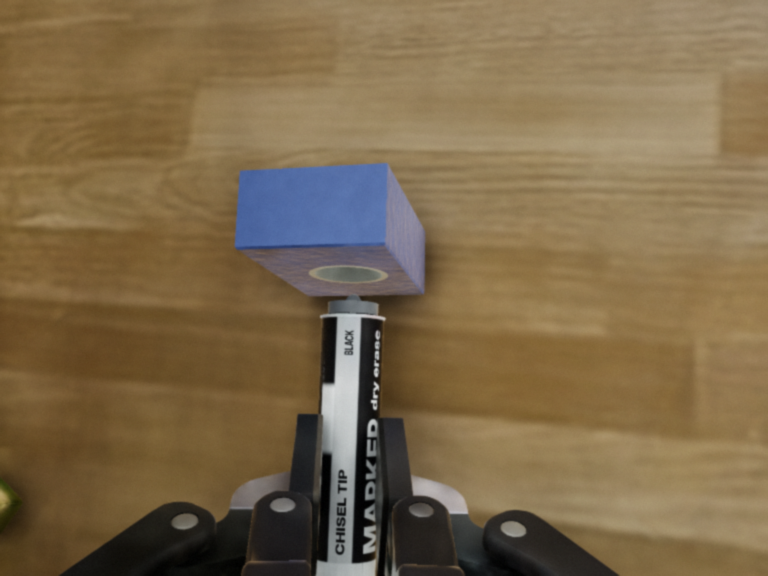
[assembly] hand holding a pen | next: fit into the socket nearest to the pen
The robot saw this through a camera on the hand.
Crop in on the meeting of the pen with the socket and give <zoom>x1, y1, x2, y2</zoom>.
<zoom>170, 160, 560, 550</zoom>
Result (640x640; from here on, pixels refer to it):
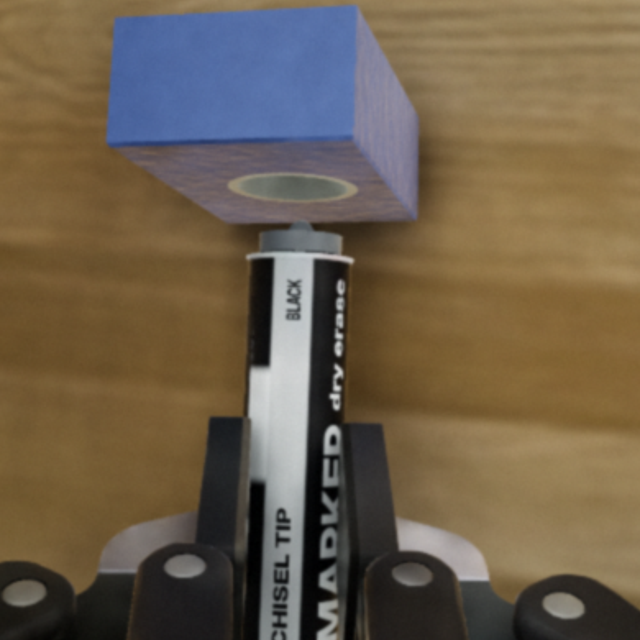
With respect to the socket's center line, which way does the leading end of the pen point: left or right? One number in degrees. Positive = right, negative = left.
0
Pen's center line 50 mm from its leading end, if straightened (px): [290, 529]
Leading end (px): [301, 220]
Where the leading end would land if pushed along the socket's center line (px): [302, 180]
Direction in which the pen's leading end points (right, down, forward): [0.03, -0.99, 0.14]
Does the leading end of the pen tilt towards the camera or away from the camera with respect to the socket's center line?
Towards
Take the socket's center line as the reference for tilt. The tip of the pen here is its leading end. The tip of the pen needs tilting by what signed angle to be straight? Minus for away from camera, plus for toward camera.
-4°
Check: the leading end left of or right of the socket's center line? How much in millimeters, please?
Right, 1.6 mm
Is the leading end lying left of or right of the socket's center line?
Right
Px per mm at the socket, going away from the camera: 1.3
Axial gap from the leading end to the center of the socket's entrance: 6.8 mm
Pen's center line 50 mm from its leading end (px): [289, 527]
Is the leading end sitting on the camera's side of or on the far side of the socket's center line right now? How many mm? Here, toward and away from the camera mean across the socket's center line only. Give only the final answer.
Camera's side, 6.3 mm
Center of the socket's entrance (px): [292, 188]
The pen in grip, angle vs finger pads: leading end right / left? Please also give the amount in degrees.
0 degrees
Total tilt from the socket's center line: 4 degrees
